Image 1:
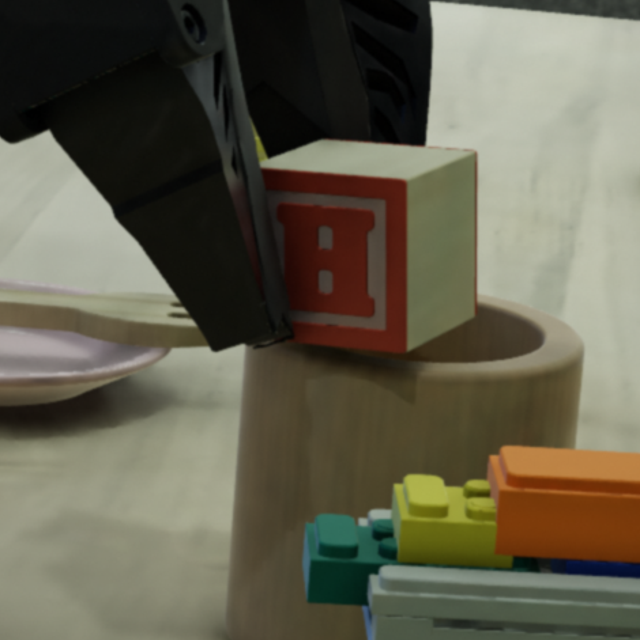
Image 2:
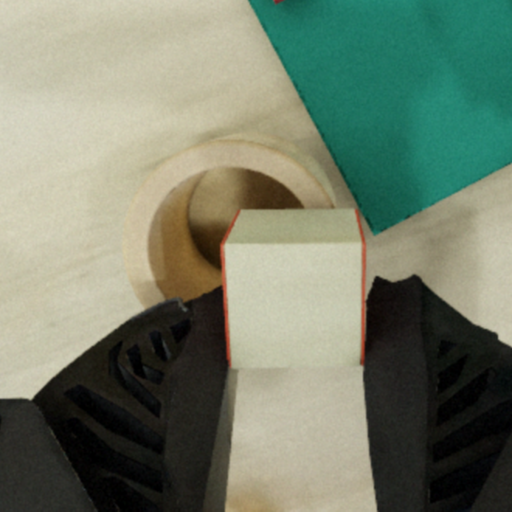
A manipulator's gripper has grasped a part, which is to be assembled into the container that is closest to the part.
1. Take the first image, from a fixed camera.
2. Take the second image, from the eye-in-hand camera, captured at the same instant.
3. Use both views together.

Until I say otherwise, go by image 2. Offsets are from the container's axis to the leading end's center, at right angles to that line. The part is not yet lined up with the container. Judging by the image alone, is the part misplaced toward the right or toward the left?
Toward the right
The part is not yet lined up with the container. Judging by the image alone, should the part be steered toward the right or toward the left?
Toward the left
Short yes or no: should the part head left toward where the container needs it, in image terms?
Yes
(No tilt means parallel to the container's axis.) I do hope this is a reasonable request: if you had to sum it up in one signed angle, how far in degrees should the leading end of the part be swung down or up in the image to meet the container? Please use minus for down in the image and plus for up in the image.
-5.2°
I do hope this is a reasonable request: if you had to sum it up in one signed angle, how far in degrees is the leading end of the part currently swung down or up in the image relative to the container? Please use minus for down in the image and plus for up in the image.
+5.2°
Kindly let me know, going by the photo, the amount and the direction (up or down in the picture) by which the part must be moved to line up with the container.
Up, 2.4 mm
